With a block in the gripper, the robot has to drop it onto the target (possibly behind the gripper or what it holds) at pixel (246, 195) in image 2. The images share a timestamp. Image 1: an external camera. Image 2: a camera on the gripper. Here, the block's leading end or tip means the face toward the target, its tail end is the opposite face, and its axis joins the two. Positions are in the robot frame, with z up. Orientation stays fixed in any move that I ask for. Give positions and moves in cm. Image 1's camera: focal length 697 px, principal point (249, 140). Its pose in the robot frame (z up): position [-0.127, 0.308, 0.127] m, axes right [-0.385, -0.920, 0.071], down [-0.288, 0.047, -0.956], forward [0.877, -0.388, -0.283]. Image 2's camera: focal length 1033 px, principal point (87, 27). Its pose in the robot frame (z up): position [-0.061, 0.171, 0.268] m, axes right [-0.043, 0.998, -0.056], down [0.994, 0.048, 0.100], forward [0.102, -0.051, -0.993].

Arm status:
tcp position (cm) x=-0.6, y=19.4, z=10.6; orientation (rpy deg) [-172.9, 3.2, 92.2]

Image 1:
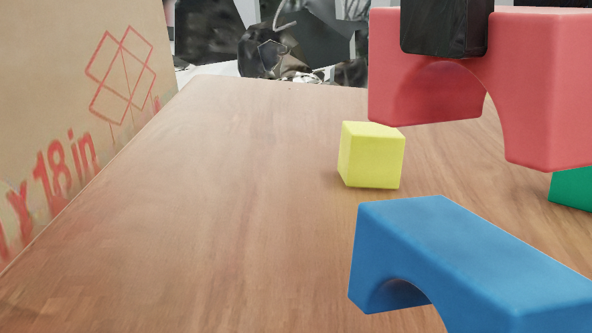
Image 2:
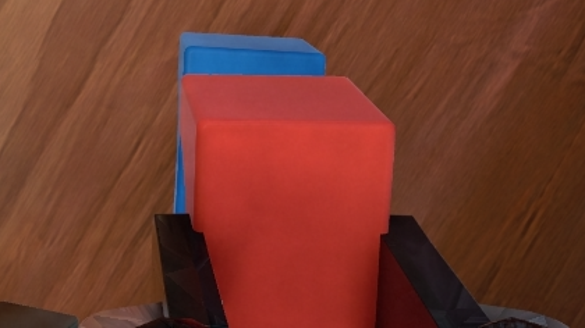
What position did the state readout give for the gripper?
x=-0.6, y=19.4, z=10.6
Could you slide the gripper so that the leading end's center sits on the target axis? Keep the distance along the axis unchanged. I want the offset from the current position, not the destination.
x=0.0, y=0.1, z=0.0
